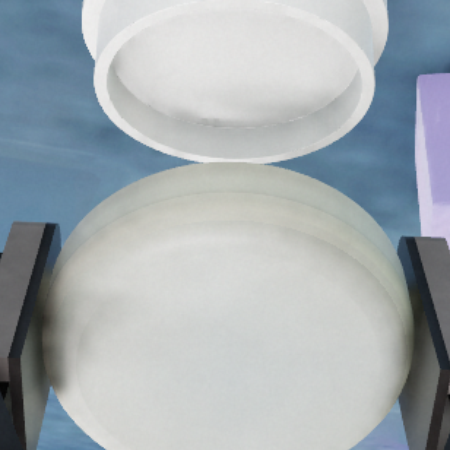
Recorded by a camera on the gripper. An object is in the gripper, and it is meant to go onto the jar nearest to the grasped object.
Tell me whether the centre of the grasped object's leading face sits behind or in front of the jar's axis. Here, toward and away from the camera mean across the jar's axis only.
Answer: behind
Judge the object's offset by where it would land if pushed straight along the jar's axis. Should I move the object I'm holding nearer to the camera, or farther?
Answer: I should move it nearer.
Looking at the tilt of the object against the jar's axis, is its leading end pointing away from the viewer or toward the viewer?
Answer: away
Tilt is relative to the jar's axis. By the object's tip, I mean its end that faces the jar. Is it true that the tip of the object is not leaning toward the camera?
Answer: Yes
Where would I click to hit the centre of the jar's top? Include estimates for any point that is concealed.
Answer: (234, 91)
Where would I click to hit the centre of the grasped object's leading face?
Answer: (229, 310)
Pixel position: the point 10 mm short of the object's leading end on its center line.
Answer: (229, 353)
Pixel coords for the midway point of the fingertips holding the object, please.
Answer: (228, 287)
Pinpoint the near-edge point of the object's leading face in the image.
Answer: (230, 159)
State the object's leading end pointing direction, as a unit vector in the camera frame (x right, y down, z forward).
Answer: [-0.03, -0.61, 0.79]
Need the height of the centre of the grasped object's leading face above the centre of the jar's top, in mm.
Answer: 32
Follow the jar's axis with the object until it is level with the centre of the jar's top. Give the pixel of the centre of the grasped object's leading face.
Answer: (231, 136)
